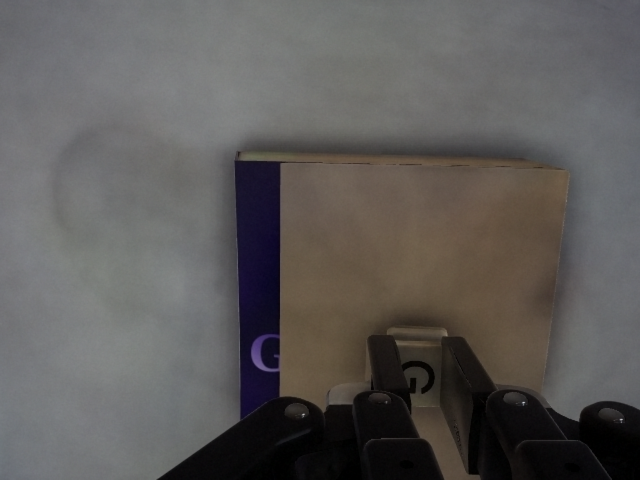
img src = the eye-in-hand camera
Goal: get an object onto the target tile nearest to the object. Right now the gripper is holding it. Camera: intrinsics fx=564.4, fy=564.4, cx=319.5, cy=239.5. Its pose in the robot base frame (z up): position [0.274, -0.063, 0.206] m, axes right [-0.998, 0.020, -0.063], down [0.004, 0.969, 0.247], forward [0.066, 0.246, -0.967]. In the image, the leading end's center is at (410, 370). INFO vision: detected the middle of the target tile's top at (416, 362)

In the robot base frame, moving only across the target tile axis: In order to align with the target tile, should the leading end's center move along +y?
Yes
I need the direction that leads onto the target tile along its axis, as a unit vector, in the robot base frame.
[0.00, 0.00, -1.00]
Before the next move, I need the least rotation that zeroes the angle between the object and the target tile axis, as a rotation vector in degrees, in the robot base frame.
[-5, 3, 0]
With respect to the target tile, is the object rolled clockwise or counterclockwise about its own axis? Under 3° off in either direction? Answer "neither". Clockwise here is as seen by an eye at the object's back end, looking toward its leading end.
neither
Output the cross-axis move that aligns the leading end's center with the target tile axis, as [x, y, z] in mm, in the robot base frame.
[-2.4, 1.2, 0.0]
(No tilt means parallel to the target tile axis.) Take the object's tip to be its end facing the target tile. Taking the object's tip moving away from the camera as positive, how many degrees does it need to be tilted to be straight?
-5°
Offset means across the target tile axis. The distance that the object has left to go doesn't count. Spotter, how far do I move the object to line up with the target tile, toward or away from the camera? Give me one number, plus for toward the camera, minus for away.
-1.6 mm
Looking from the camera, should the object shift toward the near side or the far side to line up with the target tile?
Far side
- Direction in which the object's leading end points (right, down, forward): [0.00, -0.15, 0.99]
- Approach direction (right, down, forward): [0.06, -0.25, 0.97]
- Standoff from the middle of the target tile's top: 7.9 mm
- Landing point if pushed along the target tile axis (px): (408, 359)
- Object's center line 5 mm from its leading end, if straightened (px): (412, 378)
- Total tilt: 7°
